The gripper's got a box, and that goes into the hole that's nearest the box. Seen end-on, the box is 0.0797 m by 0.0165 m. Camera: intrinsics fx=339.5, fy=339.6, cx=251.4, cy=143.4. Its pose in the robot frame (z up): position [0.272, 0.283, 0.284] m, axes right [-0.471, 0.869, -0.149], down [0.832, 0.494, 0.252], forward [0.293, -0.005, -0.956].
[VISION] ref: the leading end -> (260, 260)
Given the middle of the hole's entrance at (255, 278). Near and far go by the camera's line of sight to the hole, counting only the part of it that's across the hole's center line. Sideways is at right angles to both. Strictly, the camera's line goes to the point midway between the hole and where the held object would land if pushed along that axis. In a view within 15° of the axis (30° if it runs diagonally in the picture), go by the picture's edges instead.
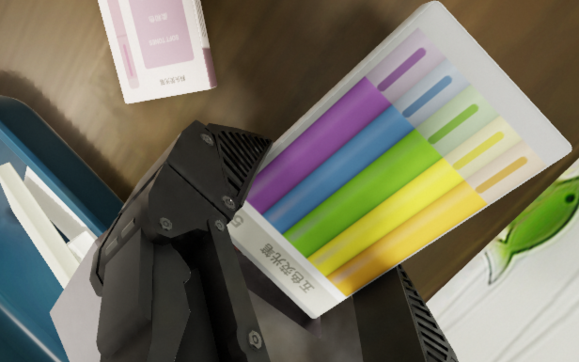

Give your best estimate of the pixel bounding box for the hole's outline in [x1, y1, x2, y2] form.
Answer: [182, 221, 321, 340]
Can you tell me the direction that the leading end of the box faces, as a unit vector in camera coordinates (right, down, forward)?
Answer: [-0.68, 0.65, 0.33]
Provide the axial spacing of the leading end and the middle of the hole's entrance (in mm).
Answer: 9.3
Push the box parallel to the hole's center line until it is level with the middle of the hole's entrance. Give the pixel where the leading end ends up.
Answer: (250, 272)
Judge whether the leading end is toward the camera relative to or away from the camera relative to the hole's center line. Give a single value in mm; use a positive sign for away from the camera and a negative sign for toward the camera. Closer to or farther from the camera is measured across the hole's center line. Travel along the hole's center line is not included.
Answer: 0.1
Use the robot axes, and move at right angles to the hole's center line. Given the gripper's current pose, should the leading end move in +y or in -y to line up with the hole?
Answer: +y
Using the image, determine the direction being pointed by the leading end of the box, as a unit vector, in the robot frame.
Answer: [0.96, -0.27, -0.05]
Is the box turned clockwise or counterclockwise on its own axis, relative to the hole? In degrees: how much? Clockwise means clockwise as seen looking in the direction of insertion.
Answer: 0°
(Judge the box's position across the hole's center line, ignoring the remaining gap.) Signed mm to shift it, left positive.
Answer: -4.0 mm
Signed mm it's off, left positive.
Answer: 4.0 mm
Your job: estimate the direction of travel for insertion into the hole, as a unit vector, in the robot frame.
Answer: [0.99, -0.11, 0.00]
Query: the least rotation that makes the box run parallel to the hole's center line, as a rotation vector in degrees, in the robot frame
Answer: [0, -3, 9]
